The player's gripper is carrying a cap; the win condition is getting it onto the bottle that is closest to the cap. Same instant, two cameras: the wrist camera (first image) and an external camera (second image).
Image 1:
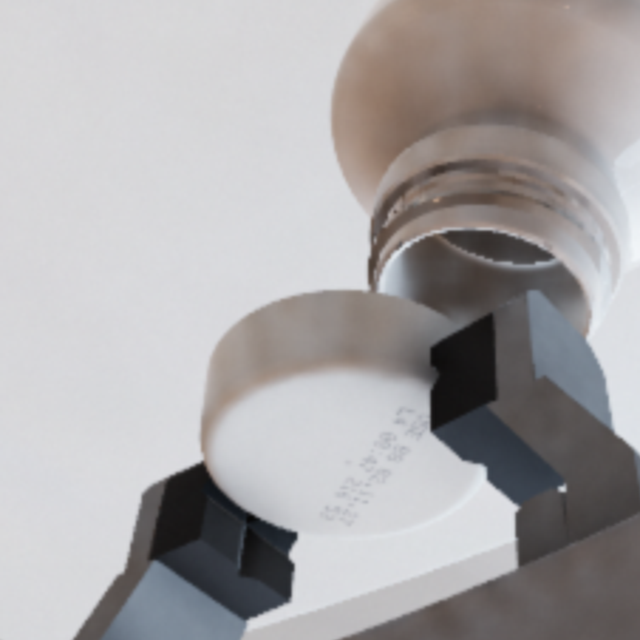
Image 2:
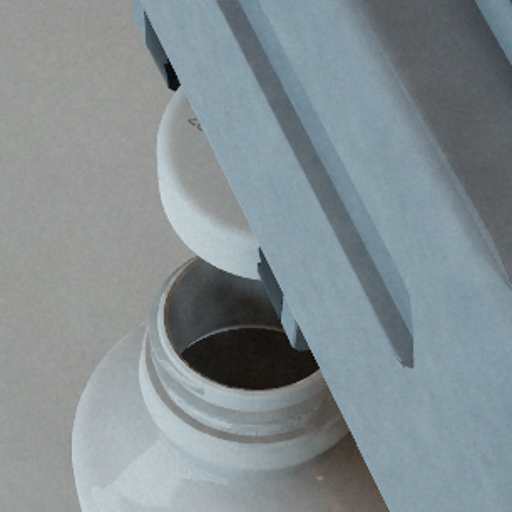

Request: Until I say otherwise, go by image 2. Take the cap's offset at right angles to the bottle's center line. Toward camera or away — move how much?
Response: 15.6 mm toward the camera.

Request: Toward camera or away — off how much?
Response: 15.6 mm away from the camera.

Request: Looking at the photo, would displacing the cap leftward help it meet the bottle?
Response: Yes

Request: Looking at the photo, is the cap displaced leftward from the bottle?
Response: No

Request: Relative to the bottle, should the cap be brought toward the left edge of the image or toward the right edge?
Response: It should be brought toward the left edge.

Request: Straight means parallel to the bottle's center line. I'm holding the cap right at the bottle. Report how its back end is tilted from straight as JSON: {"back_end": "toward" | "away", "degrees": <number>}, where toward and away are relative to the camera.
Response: {"back_end": "toward", "degrees": 13}
